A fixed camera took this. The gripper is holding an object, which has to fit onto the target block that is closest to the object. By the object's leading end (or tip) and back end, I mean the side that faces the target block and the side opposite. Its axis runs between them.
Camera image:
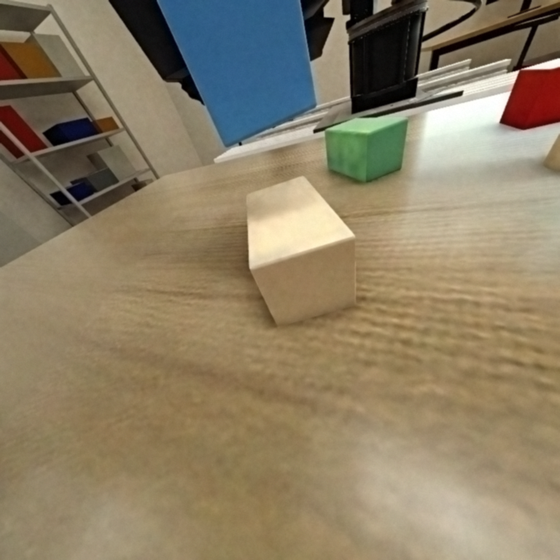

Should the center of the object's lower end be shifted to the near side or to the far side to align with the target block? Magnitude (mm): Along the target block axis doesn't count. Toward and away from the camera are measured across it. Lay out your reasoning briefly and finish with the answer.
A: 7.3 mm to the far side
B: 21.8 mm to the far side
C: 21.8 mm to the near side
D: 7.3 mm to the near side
Leading end at (266, 120), target block at (283, 207)
Gap along the axis ≈ 24.7 mm
Pushed straight on, it lands at (282, 187)
Its miss has a component of 19.4 px to the far side
Scale that way ≈ 0.89 px/mm
Offset = 19.4 / 0.89 = 21.8 mm
So: C
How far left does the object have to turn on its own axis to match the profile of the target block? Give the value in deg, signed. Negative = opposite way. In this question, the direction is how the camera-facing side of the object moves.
-5
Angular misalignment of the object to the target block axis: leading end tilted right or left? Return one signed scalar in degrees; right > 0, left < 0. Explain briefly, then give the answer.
Leading end at (266, 120)
20 mm back along its center line: (242, 41)
If it were straight, that would be at (247, 39)
The difference has a component of 5.4 px left
At about 3.32 px/mm, that's 5.4 / 3.32 = 1.6 mm
Its back end leans asin(1.6 / 20) = 5° that way, so its leading end points right
So: 5
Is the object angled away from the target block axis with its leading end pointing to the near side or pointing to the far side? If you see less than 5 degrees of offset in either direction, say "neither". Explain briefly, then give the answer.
Leading end at (266, 120)
20 mm back along its center line: (242, 41)
If it were straight, that would be at (247, 39)
The difference has a component of 0.0 px to the near side
At about 0.74 px/mm, that's 0.0 / 0.74 = 0.0 mm
Its back end leans asin(0.0 / 20) = 0° that way
So: neither
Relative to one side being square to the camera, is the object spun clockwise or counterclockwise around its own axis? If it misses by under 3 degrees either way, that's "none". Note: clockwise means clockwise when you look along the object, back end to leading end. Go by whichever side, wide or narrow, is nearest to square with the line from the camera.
none
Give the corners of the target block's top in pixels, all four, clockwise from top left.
(245, 193), (304, 174), (358, 234), (247, 268)
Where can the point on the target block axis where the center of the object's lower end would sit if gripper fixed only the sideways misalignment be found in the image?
(263, 127)
